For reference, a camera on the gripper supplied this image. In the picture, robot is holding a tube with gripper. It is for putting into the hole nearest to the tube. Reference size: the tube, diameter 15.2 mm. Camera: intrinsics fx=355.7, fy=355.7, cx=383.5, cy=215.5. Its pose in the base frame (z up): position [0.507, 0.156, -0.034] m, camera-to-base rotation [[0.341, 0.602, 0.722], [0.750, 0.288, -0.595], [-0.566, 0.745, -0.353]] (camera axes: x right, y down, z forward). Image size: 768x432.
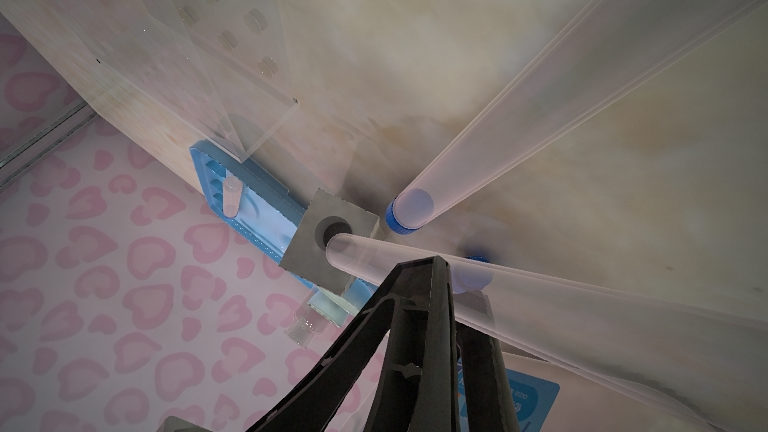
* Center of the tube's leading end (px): [342, 250]
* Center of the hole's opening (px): [333, 234]
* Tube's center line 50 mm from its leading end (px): [403, 270]
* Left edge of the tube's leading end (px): [325, 251]
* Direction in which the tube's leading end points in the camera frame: [-0.47, -0.03, 0.88]
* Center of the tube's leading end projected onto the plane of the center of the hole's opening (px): [344, 251]
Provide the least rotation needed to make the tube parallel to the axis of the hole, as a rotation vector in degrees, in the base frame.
[11, 3, 26]
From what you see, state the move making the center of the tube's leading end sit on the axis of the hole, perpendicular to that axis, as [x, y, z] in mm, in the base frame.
[-5.5, -6.4, -3.0]
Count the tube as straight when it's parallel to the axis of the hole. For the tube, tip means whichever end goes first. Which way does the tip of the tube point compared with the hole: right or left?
Left
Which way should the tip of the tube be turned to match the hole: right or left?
Right
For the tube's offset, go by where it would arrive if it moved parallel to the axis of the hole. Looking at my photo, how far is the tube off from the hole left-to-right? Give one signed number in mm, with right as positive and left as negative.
+4.9 mm
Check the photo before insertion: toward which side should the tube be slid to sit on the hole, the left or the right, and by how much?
The left, 4.9 mm
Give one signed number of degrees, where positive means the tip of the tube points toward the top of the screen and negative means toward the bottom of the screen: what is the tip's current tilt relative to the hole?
8
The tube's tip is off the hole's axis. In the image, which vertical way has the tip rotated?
Up
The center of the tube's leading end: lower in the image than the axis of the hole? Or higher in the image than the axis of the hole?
Lower
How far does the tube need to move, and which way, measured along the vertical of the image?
7.4 mm toward the top
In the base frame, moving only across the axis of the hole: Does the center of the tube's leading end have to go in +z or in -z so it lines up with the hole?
-z
